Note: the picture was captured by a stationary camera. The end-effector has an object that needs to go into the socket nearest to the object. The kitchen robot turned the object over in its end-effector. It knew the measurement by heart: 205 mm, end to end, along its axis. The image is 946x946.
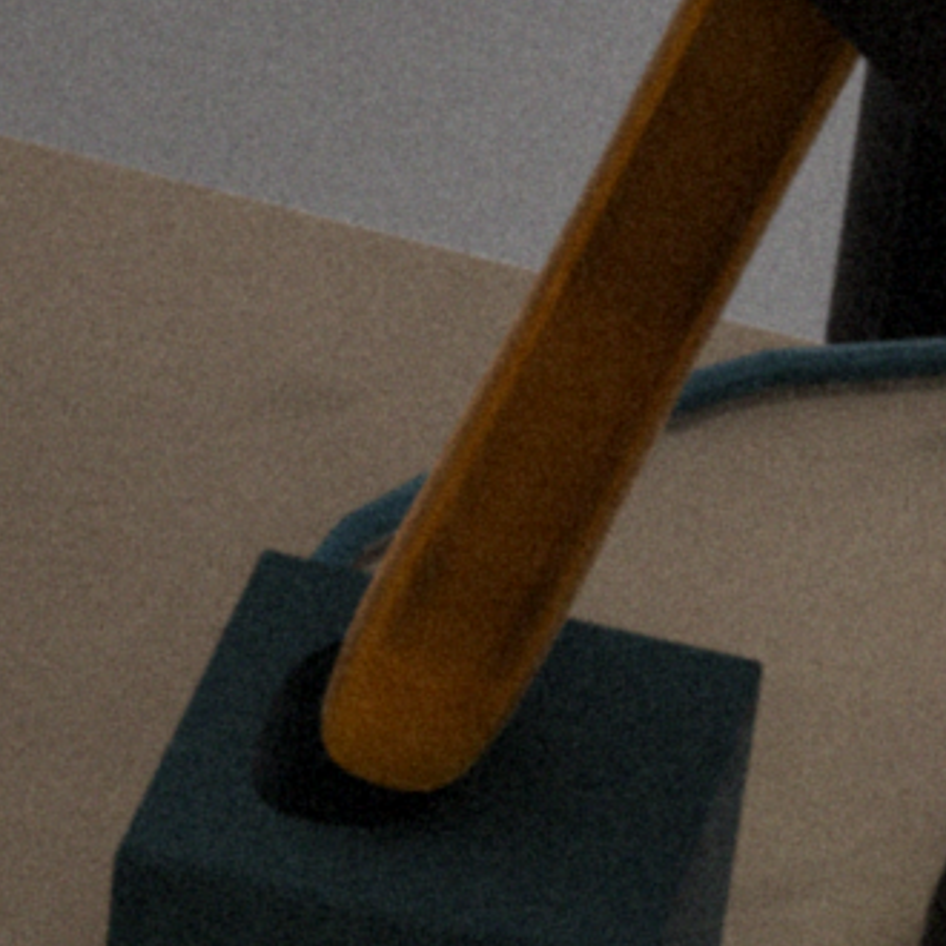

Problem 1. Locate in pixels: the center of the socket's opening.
(366, 730)
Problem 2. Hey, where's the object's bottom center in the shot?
(387, 744)
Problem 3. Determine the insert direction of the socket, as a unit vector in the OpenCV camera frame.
[-0.11, 0.79, 0.60]
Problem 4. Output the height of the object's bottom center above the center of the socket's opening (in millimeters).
1.3
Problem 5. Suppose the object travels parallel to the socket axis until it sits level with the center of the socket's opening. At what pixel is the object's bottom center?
(385, 761)
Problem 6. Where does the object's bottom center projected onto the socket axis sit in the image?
(368, 713)
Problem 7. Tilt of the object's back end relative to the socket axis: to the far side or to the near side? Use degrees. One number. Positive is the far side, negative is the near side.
2
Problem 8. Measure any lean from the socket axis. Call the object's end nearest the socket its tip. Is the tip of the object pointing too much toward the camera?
Yes
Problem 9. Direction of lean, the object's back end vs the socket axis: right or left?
Right
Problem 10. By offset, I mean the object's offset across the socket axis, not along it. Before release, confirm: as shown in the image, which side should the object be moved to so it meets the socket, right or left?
Left
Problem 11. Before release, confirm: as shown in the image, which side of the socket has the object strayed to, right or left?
Right
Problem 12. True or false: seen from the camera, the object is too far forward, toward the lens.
True
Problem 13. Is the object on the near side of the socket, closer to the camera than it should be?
Yes
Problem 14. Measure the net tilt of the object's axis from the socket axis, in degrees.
18
